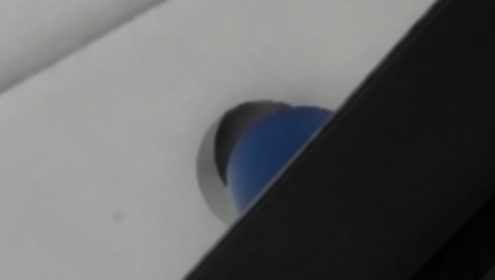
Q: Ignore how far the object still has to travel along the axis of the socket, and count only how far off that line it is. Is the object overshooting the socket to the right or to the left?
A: right

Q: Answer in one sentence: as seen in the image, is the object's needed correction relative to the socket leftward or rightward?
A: Its needed correction is leftward.

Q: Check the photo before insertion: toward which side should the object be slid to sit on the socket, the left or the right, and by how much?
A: The left, 5 mm

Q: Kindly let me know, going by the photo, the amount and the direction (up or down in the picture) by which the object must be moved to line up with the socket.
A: Down, 3 mm

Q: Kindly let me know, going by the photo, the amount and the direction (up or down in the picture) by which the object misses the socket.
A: Up, 3 mm

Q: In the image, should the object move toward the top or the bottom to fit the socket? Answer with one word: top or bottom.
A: bottom

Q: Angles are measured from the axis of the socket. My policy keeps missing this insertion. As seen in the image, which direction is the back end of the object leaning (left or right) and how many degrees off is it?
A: Right, 17 degrees

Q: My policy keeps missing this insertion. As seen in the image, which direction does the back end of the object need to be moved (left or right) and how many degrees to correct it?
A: Left, 17 degrees

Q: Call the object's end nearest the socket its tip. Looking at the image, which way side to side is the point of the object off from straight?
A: Left

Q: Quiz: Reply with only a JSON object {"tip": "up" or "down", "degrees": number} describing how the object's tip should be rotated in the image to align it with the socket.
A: {"tip": "down", "degrees": 20}

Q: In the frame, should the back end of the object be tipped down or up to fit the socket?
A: up
